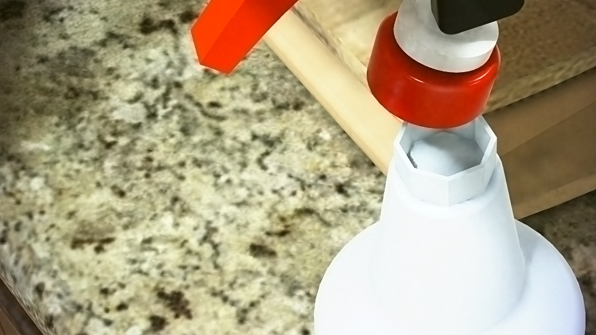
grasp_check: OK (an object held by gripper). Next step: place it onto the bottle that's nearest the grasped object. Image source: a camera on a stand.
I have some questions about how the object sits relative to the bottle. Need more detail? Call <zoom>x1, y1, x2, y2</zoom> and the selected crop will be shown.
<zoom>280, 0, 550, 270</zoom>
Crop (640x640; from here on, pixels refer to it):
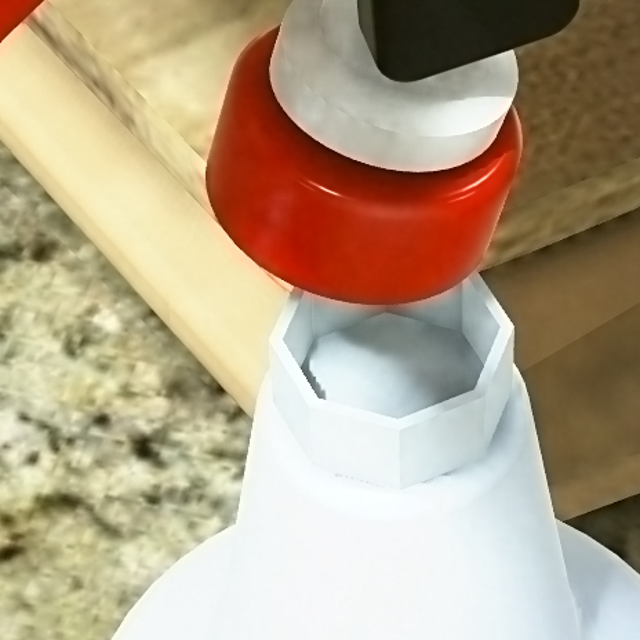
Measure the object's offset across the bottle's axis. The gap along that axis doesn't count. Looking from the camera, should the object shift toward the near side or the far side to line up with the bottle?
Near side
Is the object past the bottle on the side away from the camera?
Yes
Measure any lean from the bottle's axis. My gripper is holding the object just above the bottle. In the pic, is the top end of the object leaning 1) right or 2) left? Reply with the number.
1
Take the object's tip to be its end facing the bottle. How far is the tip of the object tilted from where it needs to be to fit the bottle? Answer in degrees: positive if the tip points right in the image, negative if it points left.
-14°
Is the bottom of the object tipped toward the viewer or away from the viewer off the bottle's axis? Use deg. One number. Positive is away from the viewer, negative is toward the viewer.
-4
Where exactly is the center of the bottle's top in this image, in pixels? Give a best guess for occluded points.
[390, 332]
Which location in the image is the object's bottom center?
[349, 196]
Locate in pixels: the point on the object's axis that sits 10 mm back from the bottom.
[370, 133]
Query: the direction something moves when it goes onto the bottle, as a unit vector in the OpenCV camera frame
[0.09, 0.61, 0.79]
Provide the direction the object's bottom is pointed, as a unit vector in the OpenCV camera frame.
[-0.17, 0.66, 0.74]
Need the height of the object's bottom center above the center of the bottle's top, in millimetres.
13 mm
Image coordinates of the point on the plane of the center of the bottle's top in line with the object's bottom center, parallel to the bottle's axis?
[351, 272]
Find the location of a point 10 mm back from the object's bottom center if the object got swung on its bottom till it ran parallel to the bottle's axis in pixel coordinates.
[347, 137]
